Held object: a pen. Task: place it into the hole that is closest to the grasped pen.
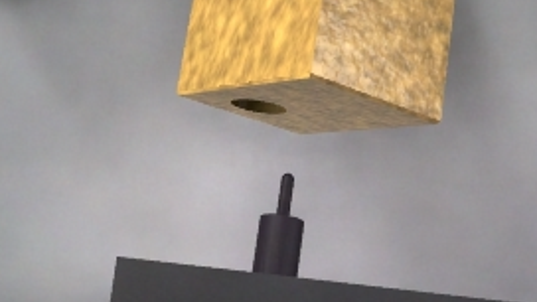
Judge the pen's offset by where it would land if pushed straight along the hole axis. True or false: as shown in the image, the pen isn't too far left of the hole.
True

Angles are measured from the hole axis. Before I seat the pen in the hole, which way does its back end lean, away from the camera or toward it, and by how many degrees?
Toward the camera, by 7 degrees.

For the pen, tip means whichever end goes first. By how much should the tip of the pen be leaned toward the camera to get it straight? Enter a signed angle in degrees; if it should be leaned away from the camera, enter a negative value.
7°
